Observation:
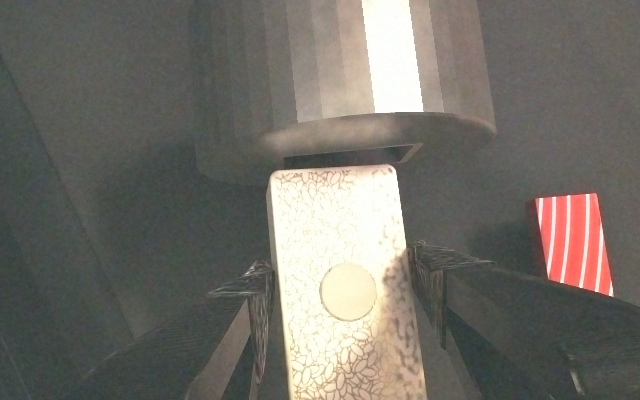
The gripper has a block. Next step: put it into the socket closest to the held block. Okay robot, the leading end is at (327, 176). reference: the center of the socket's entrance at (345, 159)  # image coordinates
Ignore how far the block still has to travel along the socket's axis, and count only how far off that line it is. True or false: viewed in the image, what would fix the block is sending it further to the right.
True

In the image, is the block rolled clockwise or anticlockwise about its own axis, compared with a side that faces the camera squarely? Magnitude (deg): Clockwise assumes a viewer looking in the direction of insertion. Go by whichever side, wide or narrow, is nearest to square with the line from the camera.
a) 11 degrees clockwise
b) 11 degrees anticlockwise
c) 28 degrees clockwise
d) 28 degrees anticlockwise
a

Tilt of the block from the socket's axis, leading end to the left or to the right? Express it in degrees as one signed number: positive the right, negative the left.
0

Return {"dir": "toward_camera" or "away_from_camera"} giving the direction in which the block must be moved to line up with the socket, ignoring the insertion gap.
{"dir": "away_from_camera"}

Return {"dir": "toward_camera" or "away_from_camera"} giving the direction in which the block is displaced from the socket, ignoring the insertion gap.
{"dir": "toward_camera"}

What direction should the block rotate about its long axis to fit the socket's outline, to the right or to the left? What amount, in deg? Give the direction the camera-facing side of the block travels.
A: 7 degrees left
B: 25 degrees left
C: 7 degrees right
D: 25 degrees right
A

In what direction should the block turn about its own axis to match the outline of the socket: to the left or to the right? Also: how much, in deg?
7 degrees left

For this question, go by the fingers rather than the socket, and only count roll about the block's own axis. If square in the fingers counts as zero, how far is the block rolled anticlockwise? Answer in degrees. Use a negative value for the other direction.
-9

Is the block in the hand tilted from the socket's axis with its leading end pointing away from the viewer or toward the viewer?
away

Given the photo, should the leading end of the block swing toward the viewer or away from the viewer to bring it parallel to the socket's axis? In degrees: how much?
5 degrees toward

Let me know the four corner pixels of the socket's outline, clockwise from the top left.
(282, 157), (414, 144), (399, 162), (284, 172)

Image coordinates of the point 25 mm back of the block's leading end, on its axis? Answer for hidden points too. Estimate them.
(336, 257)

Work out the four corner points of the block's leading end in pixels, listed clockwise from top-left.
(270, 169), (394, 162), (375, 182), (266, 189)

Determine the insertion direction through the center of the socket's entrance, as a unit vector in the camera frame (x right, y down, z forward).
[-0.10, -0.99, 0.13]

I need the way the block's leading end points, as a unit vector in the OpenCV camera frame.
[-0.10, -0.97, 0.22]

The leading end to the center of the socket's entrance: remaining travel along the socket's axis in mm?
6 mm
